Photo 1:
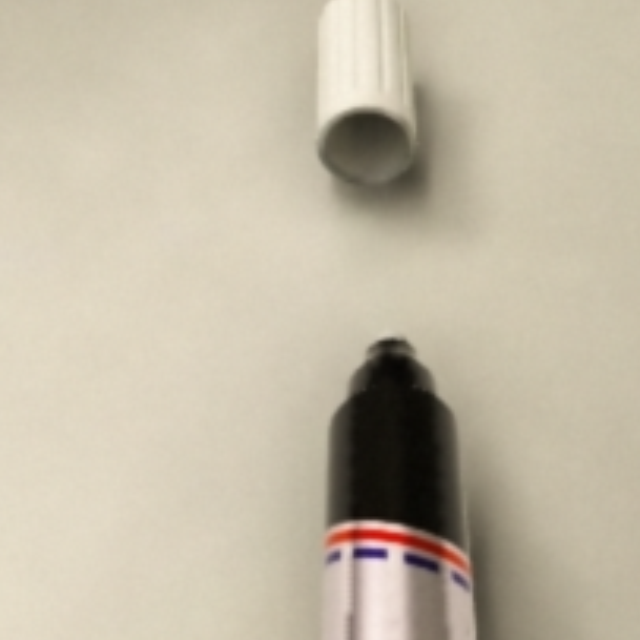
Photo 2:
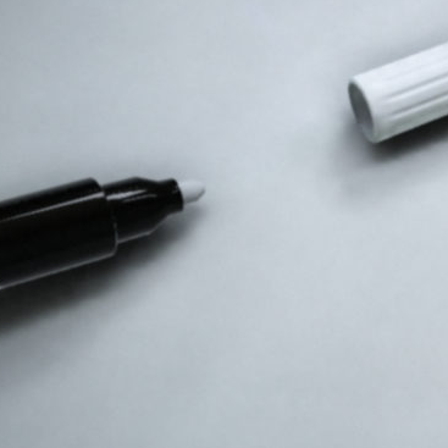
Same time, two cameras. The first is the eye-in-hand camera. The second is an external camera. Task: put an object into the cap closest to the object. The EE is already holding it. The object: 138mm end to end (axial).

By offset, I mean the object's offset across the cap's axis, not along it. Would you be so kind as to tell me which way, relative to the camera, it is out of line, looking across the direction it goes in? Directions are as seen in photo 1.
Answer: Away from the camera

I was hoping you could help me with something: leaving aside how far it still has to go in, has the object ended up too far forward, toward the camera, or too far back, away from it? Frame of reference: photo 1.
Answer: back

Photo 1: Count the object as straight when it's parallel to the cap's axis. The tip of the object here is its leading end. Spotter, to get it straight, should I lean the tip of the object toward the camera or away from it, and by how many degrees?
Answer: Toward the camera, 11°

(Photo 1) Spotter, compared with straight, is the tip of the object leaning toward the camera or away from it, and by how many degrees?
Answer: Away from the camera, 11°

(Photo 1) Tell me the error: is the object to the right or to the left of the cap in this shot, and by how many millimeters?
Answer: To the right, 2.3 millimeters
